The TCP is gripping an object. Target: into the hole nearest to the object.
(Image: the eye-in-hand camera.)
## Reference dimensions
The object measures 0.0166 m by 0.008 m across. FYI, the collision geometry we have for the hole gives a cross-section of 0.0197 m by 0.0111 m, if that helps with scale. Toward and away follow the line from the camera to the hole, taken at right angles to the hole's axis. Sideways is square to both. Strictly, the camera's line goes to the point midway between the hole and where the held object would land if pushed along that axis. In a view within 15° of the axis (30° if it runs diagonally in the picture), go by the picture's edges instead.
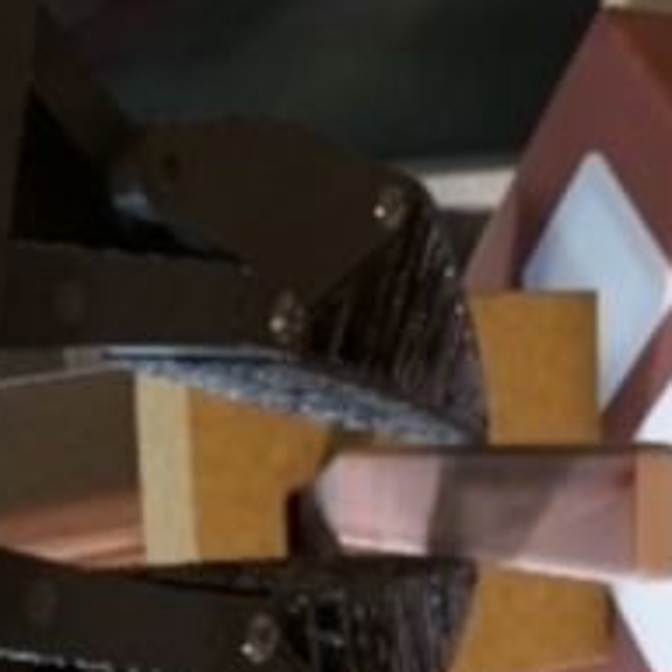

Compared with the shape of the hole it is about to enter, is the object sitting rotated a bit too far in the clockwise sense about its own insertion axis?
Yes
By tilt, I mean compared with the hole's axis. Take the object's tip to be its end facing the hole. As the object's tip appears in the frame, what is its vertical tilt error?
Tip tilted down
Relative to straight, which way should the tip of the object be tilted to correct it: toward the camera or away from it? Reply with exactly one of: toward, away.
toward
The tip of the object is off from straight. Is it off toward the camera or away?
away
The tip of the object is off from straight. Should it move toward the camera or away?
toward
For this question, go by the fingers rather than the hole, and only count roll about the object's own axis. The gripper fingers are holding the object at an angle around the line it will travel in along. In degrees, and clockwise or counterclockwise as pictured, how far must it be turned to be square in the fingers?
4 degrees, clockwise
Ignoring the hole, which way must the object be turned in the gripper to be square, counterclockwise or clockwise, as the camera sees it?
It must be turned clockwise in the gripper.
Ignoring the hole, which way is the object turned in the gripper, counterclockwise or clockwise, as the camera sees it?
It's turned counterclockwise in the gripper.
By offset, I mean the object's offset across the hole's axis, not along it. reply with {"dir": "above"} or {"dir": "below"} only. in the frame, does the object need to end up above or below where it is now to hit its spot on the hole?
{"dir": "below"}
